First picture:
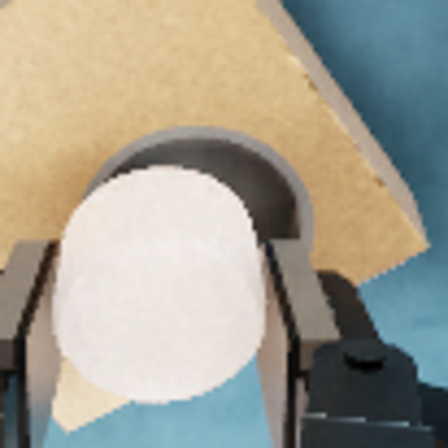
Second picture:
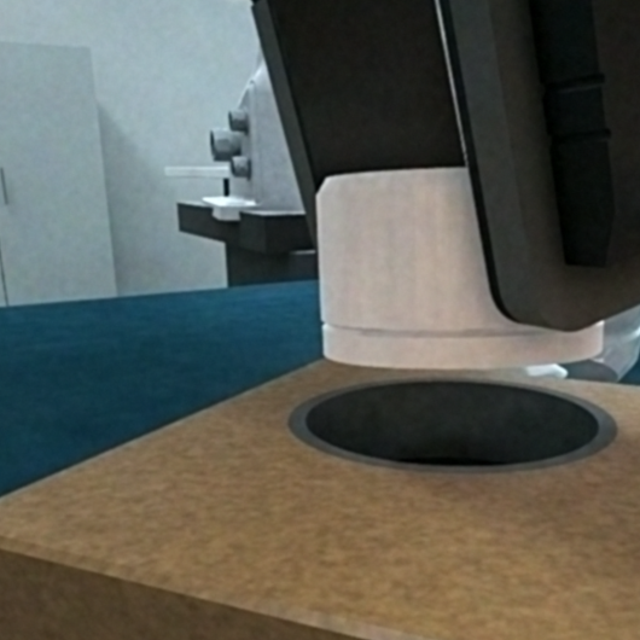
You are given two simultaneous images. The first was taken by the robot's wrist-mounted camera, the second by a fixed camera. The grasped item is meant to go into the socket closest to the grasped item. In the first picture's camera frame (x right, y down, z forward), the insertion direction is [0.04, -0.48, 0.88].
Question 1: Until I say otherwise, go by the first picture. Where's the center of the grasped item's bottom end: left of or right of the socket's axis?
left
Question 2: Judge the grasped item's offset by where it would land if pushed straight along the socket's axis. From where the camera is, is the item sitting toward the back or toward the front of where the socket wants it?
front
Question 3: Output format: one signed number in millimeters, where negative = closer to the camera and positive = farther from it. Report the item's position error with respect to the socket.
-2
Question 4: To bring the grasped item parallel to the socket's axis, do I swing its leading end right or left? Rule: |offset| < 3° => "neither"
right
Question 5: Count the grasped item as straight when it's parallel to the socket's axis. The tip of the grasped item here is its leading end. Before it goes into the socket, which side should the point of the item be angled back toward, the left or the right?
It should be angled back toward the right.
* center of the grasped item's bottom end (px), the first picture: (159, 247)
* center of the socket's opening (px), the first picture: (195, 229)
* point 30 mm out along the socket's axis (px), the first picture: (189, 340)
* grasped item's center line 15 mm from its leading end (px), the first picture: (158, 304)
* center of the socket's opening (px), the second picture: (450, 417)
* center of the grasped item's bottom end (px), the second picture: (460, 353)
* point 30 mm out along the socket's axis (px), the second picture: (455, 175)
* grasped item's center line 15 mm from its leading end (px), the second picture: (460, 223)
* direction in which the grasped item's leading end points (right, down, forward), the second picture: [0.03, 0.97, 0.26]
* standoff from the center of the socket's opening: 10 mm
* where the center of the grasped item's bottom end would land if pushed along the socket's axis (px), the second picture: (458, 432)
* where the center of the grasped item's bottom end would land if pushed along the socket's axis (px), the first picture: (162, 215)
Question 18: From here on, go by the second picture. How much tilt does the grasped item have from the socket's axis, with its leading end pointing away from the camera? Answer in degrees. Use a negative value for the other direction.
-3
